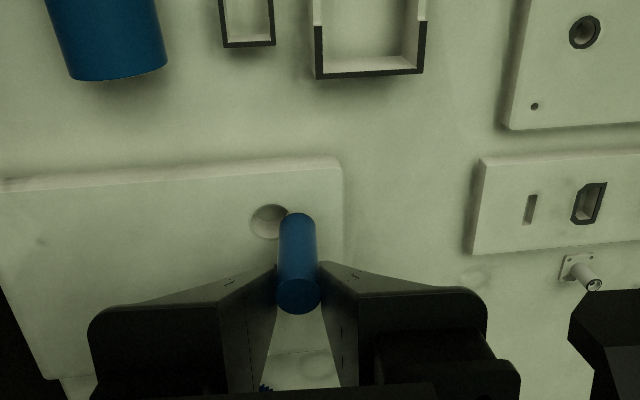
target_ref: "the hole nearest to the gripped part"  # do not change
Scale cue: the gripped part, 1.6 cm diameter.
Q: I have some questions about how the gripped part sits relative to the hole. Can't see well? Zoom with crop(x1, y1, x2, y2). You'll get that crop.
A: crop(190, 180, 380, 370)
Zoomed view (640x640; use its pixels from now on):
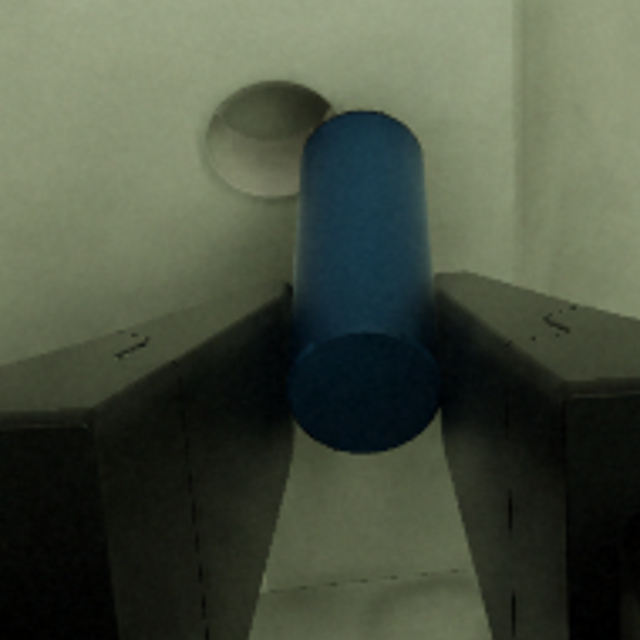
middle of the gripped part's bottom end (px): [362, 163]
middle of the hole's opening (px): [274, 140]
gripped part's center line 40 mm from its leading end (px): [364, 340]
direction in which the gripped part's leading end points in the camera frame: [-0.05, -0.42, 0.91]
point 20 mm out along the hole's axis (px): [279, 230]
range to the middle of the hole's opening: 20.5 cm
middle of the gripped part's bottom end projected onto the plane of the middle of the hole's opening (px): [361, 157]
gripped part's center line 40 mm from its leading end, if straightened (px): [390, 364]
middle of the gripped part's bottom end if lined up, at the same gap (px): [275, 145]

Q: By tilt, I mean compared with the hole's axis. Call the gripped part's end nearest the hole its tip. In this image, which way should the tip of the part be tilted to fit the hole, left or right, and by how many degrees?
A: Left, 4 degrees

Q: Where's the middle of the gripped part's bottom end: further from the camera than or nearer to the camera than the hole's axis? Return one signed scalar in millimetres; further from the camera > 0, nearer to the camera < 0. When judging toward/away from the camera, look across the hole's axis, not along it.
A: 4.0

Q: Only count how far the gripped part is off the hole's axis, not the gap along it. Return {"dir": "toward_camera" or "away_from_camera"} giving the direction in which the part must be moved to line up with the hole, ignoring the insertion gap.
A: {"dir": "toward_camera"}

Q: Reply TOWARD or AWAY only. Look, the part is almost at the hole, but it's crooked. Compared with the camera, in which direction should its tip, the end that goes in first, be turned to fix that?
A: TOWARD
